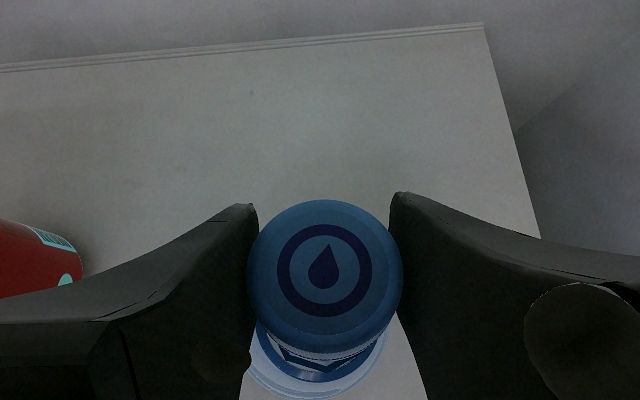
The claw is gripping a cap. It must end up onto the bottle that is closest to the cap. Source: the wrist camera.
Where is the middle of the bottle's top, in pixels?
(321, 314)

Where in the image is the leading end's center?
(324, 285)

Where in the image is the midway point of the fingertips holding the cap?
(322, 244)

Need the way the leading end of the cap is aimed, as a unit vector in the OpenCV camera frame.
[0.01, 0.43, 0.90]

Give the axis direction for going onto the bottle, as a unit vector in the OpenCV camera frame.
[-0.05, 0.26, 0.97]

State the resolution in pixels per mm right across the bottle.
4.3

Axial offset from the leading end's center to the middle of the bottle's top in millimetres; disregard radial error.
Hard to tell from nearly end-on: probably 4 to 15 mm. A side view would settle it.

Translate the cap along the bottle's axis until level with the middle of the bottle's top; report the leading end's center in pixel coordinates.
(322, 287)

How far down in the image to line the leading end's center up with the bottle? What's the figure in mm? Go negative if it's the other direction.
6

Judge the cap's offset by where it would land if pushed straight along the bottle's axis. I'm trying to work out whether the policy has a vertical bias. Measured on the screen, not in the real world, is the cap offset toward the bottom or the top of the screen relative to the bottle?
Top

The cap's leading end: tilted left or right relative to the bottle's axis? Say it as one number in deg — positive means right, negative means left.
3

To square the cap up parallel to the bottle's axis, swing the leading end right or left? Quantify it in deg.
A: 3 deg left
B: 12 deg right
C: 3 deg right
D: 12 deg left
A

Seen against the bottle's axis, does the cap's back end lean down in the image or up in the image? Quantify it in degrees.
up, 10 deg

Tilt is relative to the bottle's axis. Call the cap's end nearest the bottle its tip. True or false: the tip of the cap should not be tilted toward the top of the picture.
False
